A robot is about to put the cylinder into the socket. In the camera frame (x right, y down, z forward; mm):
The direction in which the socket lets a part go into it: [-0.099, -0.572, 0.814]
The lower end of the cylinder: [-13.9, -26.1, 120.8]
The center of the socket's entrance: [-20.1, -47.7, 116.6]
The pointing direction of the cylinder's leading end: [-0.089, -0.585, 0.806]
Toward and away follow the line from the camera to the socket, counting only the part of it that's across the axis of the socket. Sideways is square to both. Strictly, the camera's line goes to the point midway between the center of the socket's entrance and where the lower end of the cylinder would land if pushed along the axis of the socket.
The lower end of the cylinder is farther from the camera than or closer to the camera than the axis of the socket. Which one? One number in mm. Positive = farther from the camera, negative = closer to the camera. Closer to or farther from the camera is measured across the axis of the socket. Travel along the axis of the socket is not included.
19.2

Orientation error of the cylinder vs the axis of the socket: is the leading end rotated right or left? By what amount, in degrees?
0°

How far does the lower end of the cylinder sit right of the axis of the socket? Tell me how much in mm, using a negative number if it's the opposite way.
7.9

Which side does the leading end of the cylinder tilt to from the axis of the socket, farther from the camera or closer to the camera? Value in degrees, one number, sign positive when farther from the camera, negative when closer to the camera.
-1
